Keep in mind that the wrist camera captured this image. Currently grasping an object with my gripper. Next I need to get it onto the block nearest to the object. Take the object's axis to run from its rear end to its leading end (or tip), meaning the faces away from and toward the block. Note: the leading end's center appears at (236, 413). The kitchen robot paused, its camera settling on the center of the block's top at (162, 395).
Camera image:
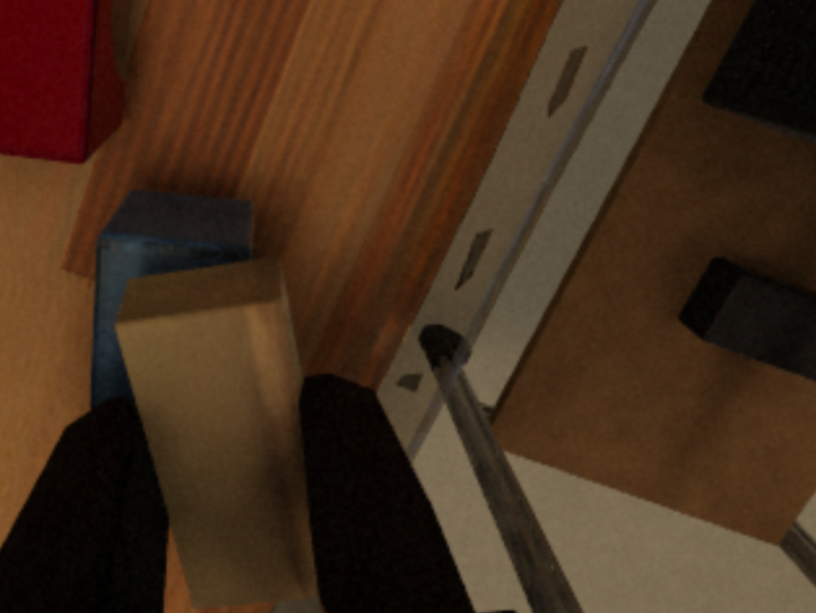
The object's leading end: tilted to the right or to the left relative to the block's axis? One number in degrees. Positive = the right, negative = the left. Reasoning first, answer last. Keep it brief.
Leading end at (236, 413)
10 mm back along its center line: (234, 455)
If it were straight, that would be at (234, 451)
The difference has a component of 0.8 px to the right
At about 6.1 px/mm, that's 0.8 / 6.1 = 0.1 mm
Its rear end leans asin(0.1 / 10) = 1° that way, so its leading end points to the left
Answer: -1
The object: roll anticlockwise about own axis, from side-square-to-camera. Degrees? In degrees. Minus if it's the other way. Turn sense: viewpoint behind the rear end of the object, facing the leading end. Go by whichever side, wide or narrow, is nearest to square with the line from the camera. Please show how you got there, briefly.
Across its leading end, its midline runs from (167, 422) to (307, 404)
Square to the camera, that would run from (166, 408) to (308, 418)
So it's rolled about 14° anticlockwise
Answer: 14
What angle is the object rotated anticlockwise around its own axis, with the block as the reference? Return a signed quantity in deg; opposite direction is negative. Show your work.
Across its leading end, its midline runs from (167, 422) to (307, 404)
Matched to the block, that would run from (166, 406) to (307, 420)
So it's rolled about 16° anticlockwise
Answer: 16
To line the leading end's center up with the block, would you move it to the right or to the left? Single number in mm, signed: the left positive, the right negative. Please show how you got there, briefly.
Leading end at (236, 413), block at (162, 395)
Gap along the axis ≈ 3.5 mm
Pushed straight on, it lands at (237, 401)
Its miss has a component of 75.1 px to the right
Scale that way ≈ 5.46 px/mm
Offset = 75.1 / 5.46 = 13.8 mm
Answer: 13.8
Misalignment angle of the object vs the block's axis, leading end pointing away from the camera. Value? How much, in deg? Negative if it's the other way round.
-4
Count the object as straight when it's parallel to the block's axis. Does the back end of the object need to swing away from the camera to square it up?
No
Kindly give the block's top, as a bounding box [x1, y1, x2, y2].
[82, 236, 253, 537]
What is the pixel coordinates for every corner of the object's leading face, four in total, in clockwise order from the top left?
(129, 276), (279, 254), (331, 533), (200, 547)
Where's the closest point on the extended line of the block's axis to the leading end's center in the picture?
(159, 407)
